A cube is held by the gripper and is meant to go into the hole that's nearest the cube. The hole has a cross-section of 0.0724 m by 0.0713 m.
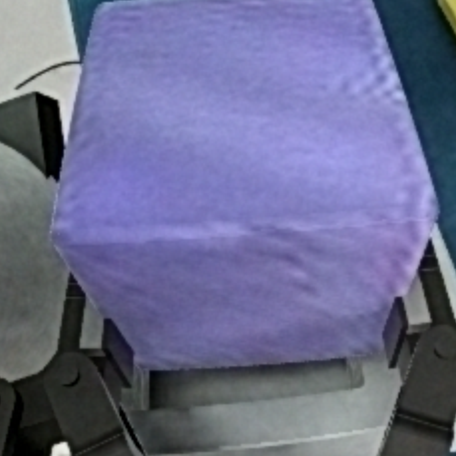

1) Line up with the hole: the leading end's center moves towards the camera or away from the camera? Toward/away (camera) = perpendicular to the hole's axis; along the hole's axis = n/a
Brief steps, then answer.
Leading end at (252, 256), hole at (237, 303)
Gap along the axis ≈ 20.0 mm
Pushed straight in, it lands at (256, 294)
Its miss has a component of 6.7 px away from the camera
Scale that way ≈ 2.44 px/mm
Offset = 6.7 / 2.44 = 2.7 mm
Answer: towards
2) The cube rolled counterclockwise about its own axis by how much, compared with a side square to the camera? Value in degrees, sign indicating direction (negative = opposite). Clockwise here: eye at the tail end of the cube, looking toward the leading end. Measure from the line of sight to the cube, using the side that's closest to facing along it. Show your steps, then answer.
Across its leading end, its midline runs from (140, 263) to (364, 247)
Square to the camera, that would run from (140, 267) to (363, 244)
So it's rolled about 2° clockwise
Answer: -2
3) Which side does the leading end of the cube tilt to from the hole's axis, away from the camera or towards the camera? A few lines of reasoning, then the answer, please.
If it were straight, the cube would be seen about 40° from end-on
It's seen about 29° from end-on
Its tail end leans 40 - 29 = 11° towards the camera, so its leading end points away from the camera
Answer: away
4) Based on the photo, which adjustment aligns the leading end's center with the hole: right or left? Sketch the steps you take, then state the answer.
Leading end at (252, 256), hole at (237, 303)
Gap along the axis ≈ 20.0 mm
Pushed straight in, it lands at (256, 294)
Its miss has a component of 20.0 px right
Scale that way ≈ 3.02 px/mm
Offset = 20.0 / 3.02 = 6.6 mm
Answer: left
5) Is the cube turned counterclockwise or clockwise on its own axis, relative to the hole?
clockwise
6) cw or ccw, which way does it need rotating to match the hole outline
ccw
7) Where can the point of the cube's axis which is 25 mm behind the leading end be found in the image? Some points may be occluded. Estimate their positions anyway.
(247, 211)
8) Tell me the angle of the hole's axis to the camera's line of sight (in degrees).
35
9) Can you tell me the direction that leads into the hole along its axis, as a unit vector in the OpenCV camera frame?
[0.05, 0.75, 0.66]
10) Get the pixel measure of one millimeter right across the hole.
3.0
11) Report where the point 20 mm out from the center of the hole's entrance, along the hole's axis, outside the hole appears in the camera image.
(231, 266)
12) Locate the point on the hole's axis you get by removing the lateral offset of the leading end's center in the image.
(231, 266)
